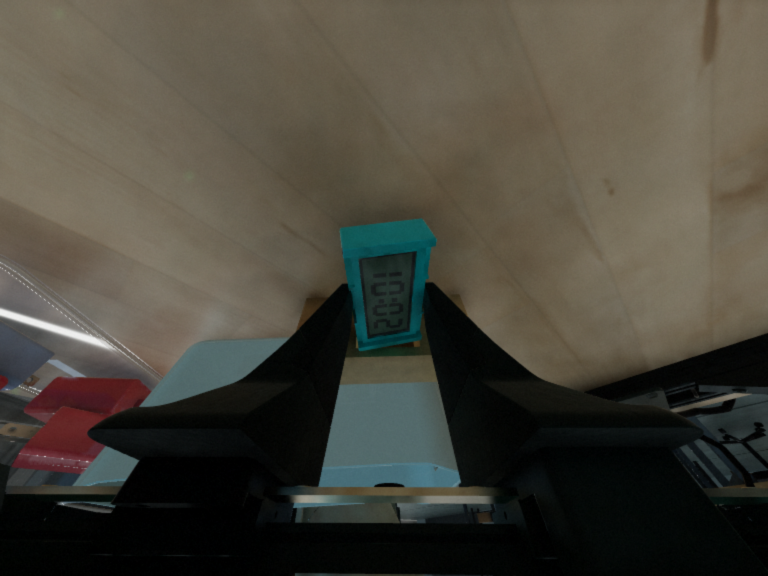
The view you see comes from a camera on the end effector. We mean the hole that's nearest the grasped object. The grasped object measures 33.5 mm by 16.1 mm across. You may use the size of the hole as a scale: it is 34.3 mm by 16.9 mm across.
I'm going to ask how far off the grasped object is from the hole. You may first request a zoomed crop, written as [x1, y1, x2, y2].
[290, 210, 490, 410]
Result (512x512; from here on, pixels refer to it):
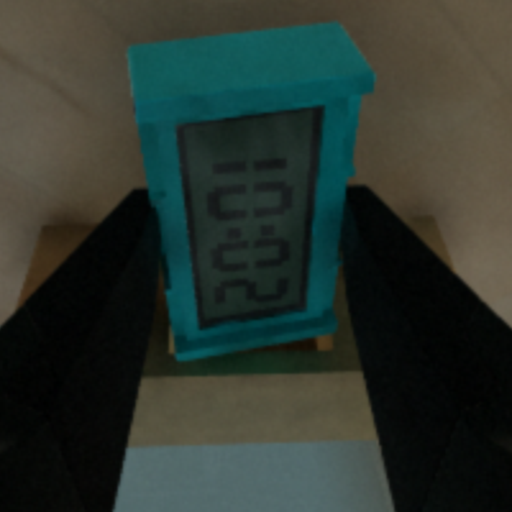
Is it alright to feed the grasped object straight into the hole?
No. Turn the grasped object 10° clockwise, as seen from its back end. Move the grasped object 0.1 cm to the far side. Then guide it straight in.
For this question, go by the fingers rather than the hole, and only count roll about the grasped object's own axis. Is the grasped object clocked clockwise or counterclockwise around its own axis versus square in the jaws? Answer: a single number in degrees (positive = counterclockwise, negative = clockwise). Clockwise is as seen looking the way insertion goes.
12
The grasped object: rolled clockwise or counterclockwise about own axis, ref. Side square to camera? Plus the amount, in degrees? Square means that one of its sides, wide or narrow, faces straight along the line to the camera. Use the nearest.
Counterclockwise, 11°
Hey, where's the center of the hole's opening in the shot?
(249, 318)
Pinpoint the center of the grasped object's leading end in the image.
(250, 316)
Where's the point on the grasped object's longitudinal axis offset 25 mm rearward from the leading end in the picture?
(249, 236)
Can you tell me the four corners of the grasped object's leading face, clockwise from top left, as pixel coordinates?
(168, 300), (314, 275), (337, 333), (177, 363)
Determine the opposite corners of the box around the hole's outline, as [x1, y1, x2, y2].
[168, 286, 333, 354]
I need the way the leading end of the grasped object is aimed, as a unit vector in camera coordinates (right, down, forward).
[0.02, 0.73, 0.68]
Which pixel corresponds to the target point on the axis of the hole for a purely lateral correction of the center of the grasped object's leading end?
(249, 313)
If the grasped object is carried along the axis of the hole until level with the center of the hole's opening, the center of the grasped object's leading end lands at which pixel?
(250, 321)
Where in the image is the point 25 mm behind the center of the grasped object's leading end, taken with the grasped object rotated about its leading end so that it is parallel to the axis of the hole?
(251, 233)
